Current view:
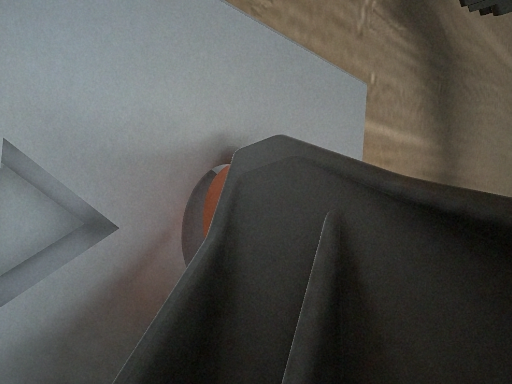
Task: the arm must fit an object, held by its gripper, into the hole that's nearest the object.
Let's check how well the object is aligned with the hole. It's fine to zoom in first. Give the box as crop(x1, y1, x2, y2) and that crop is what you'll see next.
crop(110, 70, 360, 320)
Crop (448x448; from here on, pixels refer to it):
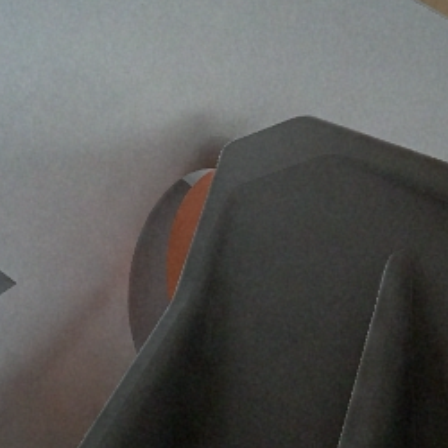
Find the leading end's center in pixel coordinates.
(236, 267)
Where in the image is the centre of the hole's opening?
(210, 286)
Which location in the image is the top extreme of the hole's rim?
(222, 170)
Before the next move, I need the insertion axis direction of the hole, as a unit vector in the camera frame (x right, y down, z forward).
[-0.81, -0.04, 0.59]
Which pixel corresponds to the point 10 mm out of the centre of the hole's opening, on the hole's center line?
(272, 292)
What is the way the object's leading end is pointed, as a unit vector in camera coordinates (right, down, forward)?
[-0.80, 0.02, 0.60]
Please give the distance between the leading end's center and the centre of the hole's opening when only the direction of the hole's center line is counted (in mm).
2.8
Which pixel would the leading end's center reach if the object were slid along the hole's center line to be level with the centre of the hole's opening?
(219, 265)
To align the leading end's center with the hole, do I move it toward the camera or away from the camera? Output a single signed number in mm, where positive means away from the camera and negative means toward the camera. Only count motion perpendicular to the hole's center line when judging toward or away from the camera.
-1.4
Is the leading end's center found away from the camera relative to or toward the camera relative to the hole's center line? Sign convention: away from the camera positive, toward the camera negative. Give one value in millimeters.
1.4
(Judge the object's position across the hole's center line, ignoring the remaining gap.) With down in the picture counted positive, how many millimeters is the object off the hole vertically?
-2.9 mm
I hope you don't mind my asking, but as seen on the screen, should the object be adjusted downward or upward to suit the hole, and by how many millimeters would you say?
Downward, 2.9 mm
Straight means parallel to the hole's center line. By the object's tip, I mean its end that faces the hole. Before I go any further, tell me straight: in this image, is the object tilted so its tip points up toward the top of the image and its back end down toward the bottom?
No
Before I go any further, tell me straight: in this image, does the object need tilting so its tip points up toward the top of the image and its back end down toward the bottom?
Yes
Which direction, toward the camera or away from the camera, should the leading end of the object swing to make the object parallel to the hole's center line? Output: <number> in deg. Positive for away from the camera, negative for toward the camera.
-1
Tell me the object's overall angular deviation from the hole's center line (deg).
4
